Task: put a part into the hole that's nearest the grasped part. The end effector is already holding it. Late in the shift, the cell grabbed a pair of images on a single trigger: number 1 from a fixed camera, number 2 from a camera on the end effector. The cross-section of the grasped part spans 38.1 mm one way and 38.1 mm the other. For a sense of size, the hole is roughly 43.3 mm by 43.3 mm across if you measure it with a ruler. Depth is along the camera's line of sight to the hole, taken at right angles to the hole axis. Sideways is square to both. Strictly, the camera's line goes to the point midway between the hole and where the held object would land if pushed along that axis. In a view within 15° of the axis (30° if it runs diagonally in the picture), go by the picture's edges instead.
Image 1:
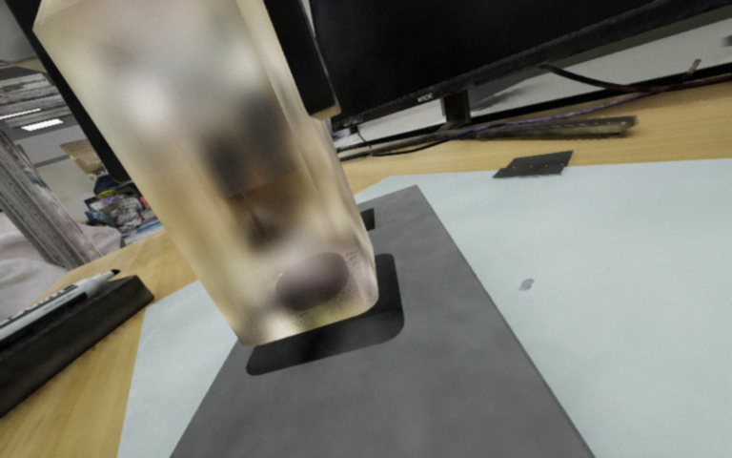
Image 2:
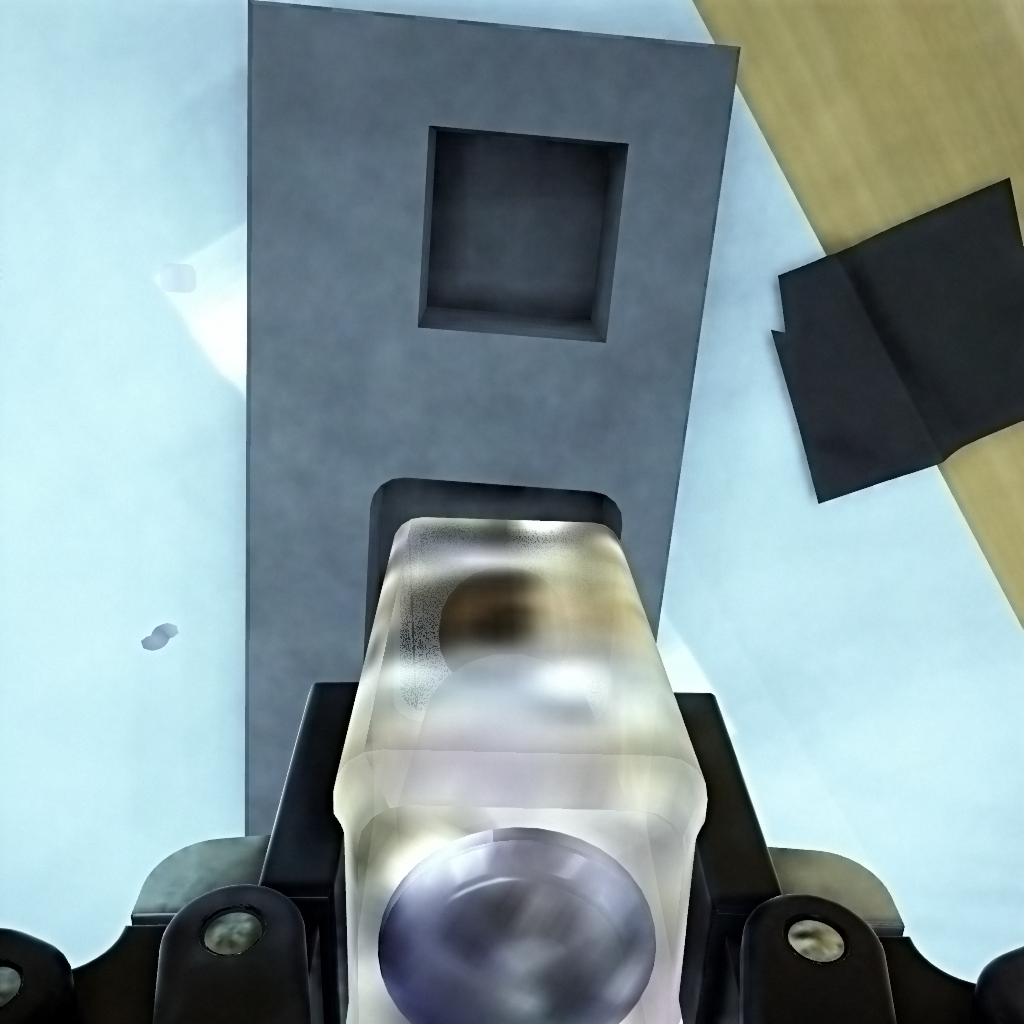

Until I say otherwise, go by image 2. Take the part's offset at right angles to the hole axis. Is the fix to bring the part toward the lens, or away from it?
Toward the lens, 2 mm.
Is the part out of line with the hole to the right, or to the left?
right
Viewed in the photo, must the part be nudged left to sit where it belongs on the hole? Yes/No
Yes
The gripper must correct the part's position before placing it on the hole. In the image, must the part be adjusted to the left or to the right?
To the left
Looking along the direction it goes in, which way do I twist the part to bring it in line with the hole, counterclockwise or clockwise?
Twist it 2° clockwise.
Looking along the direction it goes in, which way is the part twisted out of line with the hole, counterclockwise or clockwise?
It's twisted 2° counterclockwise out of line.
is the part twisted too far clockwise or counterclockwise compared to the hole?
counterclockwise
